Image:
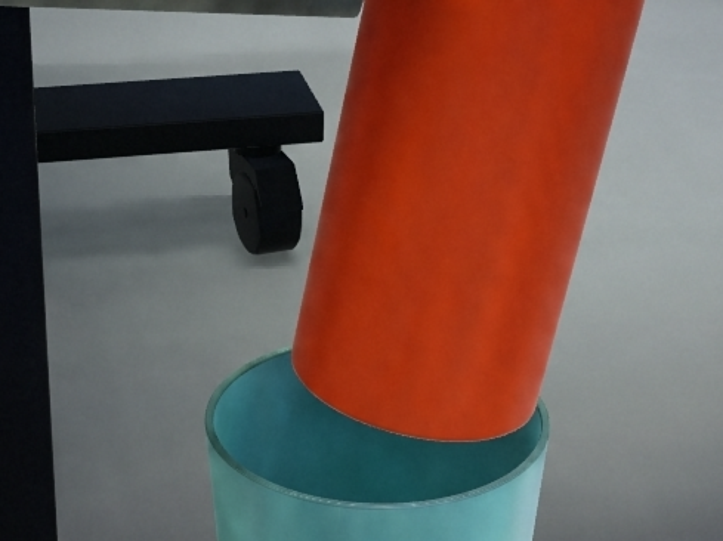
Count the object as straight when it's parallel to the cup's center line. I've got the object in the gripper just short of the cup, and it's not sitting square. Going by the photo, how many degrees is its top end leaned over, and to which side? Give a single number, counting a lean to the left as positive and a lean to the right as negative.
-10°
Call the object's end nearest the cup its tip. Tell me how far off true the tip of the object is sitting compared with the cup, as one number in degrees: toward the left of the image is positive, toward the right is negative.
10°
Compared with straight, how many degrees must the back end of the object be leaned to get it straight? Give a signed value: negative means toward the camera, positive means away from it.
-3°
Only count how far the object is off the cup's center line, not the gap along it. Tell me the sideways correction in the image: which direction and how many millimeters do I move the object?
Left, 5 mm
